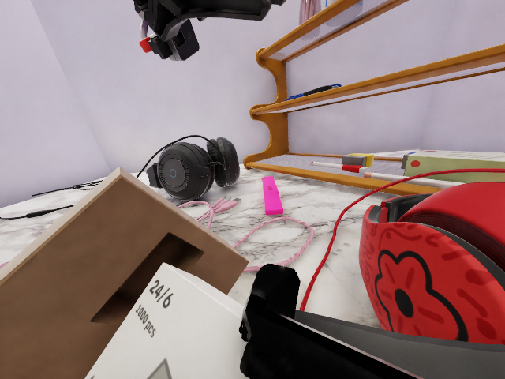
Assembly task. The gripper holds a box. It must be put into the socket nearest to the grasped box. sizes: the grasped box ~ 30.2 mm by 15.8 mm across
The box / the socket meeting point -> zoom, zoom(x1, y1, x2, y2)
zoom(0, 109, 270, 379)
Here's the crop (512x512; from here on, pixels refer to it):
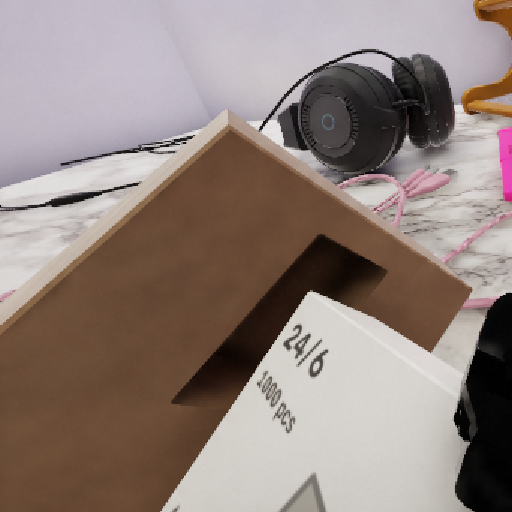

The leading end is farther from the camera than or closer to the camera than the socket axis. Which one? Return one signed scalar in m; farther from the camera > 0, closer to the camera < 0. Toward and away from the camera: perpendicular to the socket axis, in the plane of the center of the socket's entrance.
0.0004

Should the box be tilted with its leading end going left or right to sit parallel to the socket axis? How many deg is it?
right, 12 deg

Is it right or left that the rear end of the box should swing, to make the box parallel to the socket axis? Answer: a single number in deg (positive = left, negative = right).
12

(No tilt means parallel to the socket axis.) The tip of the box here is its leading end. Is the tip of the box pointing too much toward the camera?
No

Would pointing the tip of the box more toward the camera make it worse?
No

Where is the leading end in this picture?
(286, 402)

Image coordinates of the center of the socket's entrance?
(298, 325)

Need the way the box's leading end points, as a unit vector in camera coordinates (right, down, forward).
[-0.77, 0.00, 0.64]

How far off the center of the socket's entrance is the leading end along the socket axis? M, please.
0.0151 m

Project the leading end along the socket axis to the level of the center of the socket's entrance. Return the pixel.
(274, 338)
